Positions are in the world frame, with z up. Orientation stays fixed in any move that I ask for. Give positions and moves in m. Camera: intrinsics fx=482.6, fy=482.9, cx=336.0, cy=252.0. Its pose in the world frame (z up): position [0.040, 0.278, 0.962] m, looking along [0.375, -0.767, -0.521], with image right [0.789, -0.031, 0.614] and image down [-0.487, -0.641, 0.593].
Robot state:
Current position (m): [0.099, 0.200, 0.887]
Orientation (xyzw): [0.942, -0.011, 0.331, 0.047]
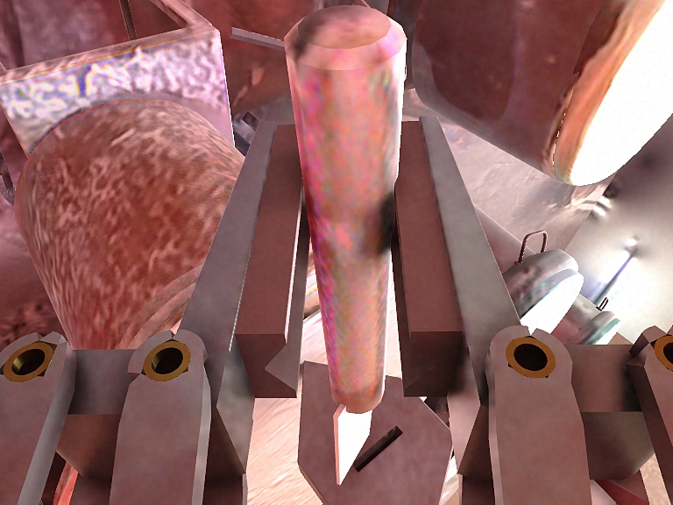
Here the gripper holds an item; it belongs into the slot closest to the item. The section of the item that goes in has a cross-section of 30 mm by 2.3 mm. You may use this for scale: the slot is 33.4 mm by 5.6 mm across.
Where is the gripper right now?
[0.099, 0.200, 0.887]
